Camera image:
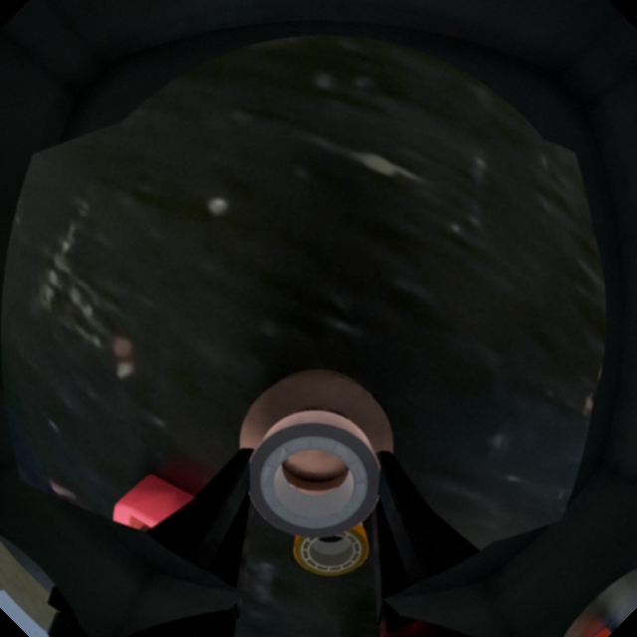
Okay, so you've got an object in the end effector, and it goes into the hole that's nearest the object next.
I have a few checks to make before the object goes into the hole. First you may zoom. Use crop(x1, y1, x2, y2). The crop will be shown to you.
crop(180, 340, 400, 560)
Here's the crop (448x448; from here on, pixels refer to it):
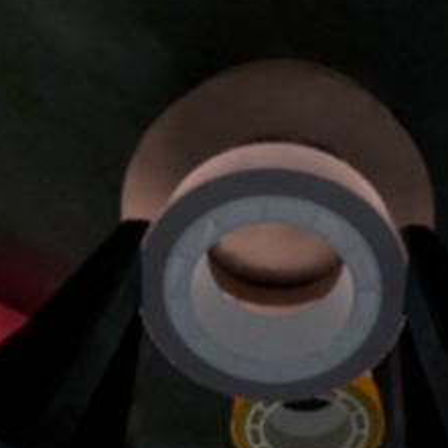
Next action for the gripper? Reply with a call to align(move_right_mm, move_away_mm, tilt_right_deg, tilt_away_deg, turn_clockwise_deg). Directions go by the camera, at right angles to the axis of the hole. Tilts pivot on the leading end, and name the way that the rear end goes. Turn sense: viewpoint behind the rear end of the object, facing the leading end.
align(-0.5, 6.1, 0, 0, 0)
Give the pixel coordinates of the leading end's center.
(275, 256)
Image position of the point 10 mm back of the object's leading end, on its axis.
(273, 278)
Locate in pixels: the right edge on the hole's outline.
(371, 231)
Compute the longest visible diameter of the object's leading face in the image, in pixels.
237
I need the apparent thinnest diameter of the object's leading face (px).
210
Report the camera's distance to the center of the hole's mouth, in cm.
14.9 cm
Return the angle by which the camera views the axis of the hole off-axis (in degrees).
20
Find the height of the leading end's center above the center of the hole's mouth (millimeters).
34.4
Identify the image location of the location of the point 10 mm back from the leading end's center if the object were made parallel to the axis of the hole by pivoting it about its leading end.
(273, 278)
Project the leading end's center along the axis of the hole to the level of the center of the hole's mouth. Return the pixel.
(280, 201)
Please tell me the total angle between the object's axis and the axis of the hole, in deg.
0
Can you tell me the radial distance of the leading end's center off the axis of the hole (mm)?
6.1
